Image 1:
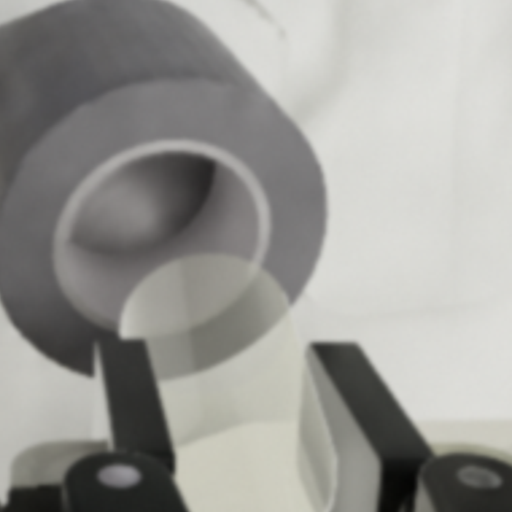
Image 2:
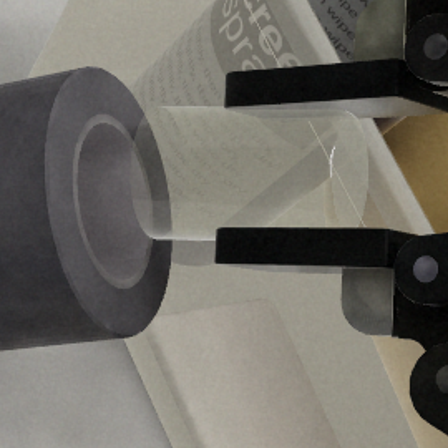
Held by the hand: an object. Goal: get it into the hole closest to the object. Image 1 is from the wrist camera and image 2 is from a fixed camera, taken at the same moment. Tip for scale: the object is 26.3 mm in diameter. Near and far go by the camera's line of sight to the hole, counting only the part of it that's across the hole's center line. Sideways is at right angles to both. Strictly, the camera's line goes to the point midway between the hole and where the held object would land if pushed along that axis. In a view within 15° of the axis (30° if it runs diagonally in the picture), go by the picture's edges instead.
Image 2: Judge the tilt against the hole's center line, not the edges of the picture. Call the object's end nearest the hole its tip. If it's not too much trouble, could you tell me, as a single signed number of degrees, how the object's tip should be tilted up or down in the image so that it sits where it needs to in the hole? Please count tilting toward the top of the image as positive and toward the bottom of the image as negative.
-9.0°

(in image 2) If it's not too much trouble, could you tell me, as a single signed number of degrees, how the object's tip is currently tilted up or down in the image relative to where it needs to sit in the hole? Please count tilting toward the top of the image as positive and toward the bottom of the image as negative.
+9.0°

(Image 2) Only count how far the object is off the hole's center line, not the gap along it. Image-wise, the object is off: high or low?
High

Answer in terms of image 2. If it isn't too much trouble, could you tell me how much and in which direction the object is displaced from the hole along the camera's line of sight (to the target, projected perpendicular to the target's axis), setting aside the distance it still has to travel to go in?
14.6 mm away from the camera

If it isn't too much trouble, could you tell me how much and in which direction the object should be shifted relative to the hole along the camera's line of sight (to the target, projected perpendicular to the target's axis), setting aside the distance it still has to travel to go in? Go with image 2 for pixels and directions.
14.6 mm toward the camera

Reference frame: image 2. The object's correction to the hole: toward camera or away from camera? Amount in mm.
Toward camera, 14.6 mm.
